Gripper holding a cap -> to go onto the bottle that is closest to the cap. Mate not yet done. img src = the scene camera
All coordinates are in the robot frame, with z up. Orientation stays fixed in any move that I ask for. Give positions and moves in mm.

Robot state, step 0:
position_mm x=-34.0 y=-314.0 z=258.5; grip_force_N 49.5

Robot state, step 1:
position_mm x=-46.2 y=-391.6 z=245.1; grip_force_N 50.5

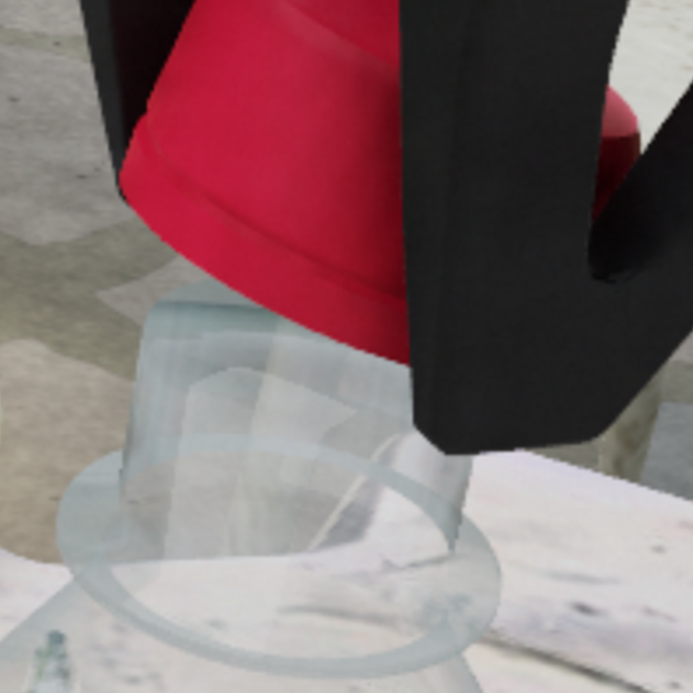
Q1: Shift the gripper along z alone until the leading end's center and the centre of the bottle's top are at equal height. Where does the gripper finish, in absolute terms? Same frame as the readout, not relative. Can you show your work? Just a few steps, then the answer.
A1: Now at x=-46.2 y=-391.6 z=245.1
Move by x=0.0 y=0.0 z=-8.9
x: -46.2 + 0.0 = -46.2
y: -391.6 + 0.0 = -391.6
z: 245.1 - 8.9 = 236.2
Answer: x=-46.2 y=-391.6 z=236.2
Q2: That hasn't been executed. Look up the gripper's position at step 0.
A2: x=-34.0 y=-314.0 z=258.5
